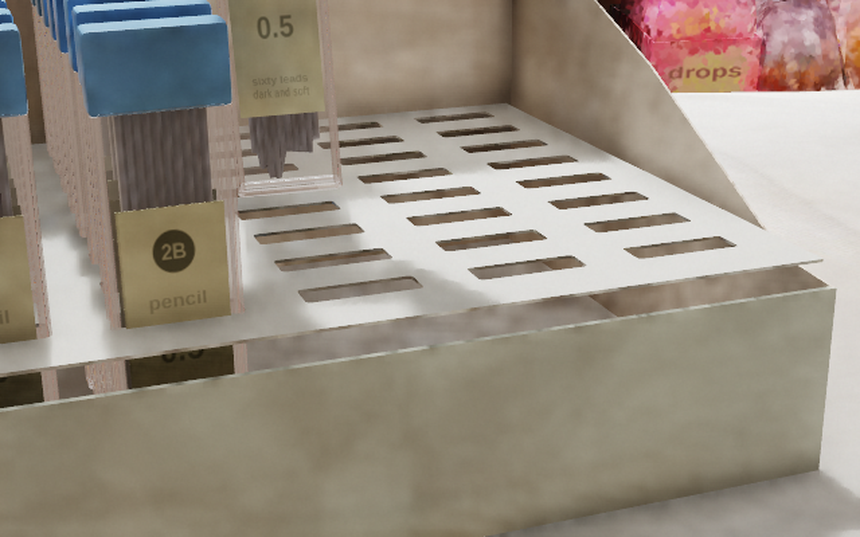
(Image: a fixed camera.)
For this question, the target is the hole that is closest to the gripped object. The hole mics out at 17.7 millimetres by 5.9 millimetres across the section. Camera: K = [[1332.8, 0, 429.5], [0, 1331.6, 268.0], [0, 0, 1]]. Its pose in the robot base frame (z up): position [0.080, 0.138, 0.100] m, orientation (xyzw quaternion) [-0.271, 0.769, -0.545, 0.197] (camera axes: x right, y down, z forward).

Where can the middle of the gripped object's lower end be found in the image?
[290, 188]

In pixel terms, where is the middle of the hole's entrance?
[288, 210]

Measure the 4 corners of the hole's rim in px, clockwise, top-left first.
[233, 211], [332, 200], [342, 209], [240, 220]

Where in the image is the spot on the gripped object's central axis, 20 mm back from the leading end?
[279, 77]

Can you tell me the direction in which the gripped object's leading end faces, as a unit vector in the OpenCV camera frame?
[0.04, 0.90, 0.42]

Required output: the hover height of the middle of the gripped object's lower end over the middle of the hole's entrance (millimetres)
2.6

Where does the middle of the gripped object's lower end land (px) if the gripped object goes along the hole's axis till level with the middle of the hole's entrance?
[290, 203]

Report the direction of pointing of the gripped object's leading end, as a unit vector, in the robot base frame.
[0.04, -0.10, -0.99]

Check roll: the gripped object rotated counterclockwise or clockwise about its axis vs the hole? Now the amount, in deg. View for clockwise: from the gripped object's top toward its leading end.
12.6° clockwise

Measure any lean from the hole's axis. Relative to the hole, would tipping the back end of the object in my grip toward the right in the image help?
Yes

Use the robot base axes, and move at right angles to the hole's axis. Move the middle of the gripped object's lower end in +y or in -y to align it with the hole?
+y

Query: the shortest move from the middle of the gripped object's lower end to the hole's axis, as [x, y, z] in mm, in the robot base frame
[-2.8, 3.5, 0.0]

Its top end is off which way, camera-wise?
Toward the camera.

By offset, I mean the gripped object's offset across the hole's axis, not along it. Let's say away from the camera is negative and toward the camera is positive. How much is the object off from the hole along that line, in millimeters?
-4.4 mm

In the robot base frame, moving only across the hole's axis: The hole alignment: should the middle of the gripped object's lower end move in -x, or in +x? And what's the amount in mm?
2.8 mm -x

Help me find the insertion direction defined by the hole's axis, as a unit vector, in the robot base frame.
[0.00, 0.00, -1.00]
